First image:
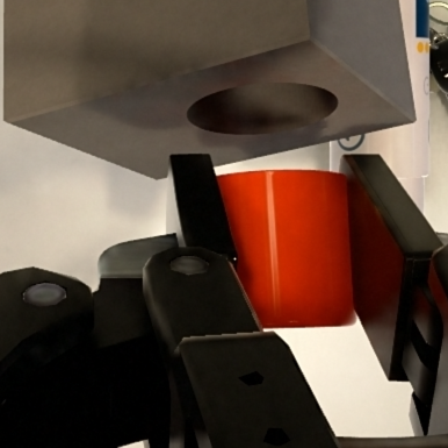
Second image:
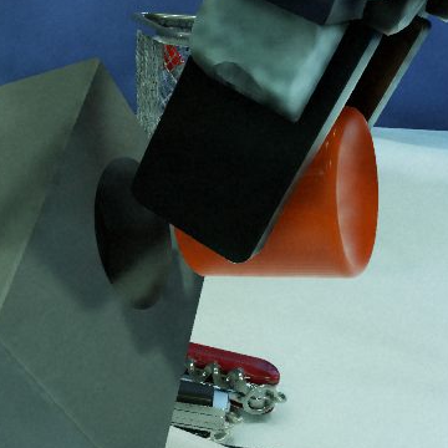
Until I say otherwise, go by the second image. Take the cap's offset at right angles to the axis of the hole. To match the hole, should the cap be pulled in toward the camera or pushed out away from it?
Pushed out
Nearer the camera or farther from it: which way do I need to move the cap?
Farther from it.
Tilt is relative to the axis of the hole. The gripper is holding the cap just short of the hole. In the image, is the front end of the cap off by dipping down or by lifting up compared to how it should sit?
up
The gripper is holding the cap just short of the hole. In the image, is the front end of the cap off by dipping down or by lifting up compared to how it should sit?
up
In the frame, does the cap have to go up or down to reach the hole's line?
It has to go down in the frame.
